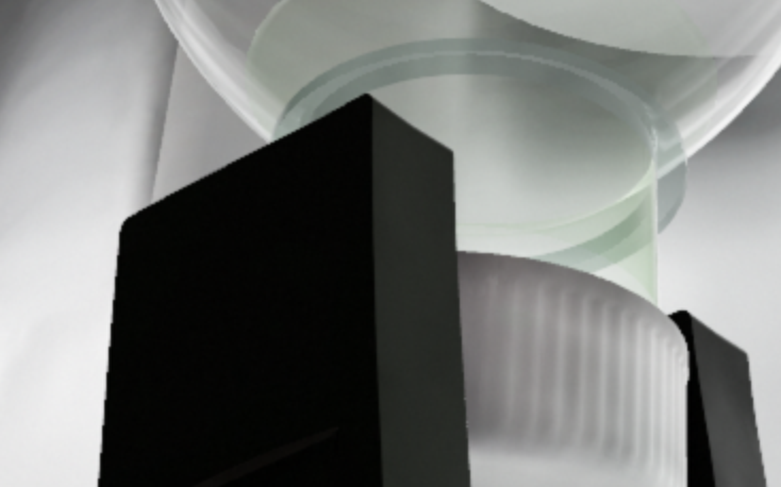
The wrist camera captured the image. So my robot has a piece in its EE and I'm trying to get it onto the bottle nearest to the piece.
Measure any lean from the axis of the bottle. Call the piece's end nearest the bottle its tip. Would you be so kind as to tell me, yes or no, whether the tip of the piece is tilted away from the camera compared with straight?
No

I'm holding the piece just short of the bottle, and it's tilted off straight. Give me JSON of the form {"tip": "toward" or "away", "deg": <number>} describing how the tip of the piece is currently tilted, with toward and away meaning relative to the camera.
{"tip": "toward", "deg": 4}

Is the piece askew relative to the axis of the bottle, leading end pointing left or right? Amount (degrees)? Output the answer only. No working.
1° right

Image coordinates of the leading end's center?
(467, 352)

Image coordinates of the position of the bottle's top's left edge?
(266, 175)

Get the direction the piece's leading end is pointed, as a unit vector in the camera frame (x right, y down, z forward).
[0.10, -0.85, 0.52]

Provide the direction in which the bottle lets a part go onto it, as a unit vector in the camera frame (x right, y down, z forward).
[0.09, -0.81, 0.58]

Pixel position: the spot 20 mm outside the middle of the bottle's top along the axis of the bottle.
(463, 458)

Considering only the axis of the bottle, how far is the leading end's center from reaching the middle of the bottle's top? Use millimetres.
12.5 mm

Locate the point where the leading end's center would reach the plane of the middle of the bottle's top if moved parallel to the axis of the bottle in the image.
(474, 188)
